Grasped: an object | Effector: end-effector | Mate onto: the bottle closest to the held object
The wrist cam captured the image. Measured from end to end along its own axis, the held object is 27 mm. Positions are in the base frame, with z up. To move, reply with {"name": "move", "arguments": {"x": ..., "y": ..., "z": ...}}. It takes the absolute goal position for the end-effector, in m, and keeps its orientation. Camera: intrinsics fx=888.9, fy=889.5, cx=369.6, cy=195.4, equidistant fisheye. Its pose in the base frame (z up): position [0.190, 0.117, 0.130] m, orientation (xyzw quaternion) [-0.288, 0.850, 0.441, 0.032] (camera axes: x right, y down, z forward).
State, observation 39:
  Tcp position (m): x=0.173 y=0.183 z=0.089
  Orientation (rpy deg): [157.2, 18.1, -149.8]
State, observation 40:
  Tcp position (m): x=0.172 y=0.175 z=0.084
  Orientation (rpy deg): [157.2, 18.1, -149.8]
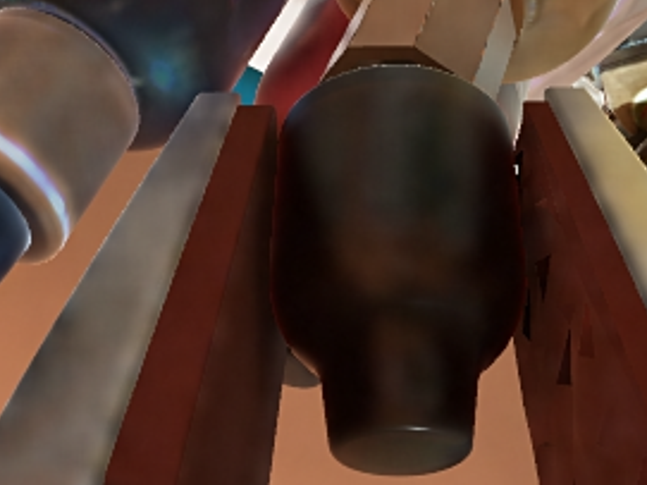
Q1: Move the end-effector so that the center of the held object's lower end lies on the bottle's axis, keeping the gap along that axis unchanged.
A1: {"name": "move", "arguments": {"x": 0.173, "y": 0.175, "z": 0.084}}
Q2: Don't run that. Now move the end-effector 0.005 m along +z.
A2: {"name": "move", "arguments": {"x": 0.172, "y": 0.175, "z": 0.089}}
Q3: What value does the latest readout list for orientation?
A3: [157.2, 18.1, -149.8]
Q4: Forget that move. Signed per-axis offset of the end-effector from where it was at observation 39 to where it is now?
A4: x=-0.001 y=-0.008 z=-0.005
